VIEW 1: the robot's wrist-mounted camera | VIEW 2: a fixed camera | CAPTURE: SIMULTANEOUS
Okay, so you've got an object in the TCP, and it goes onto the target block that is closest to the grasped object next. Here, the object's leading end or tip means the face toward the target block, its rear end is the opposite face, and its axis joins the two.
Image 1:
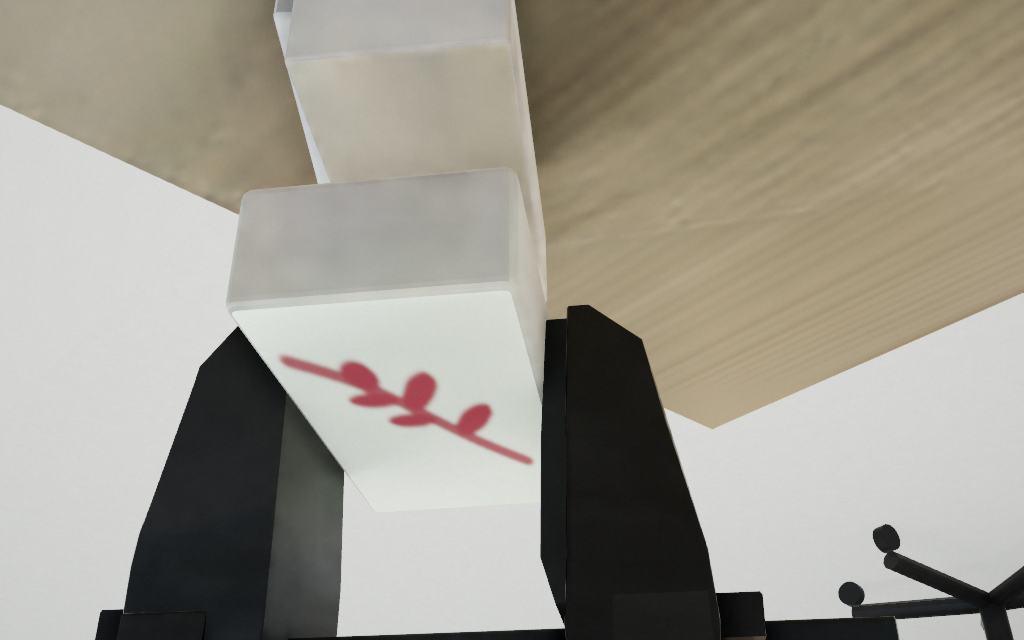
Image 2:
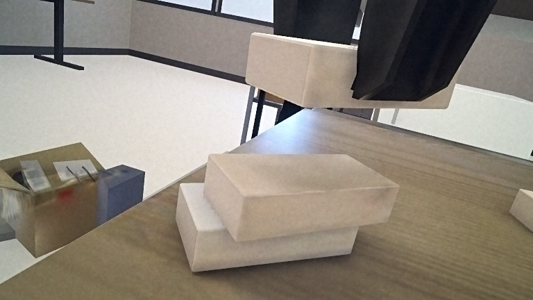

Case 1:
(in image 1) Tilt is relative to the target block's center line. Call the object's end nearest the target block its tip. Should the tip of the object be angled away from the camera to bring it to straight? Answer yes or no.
yes

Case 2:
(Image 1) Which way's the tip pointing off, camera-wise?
Toward the camera.

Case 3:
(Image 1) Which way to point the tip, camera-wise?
Away from the camera.

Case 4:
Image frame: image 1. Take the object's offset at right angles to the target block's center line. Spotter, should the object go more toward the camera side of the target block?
No

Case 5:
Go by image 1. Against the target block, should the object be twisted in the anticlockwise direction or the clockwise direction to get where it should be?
clockwise

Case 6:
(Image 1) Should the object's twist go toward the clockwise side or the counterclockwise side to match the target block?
clockwise

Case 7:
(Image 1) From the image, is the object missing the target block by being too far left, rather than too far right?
No

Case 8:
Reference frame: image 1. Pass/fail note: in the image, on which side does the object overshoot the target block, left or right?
Right
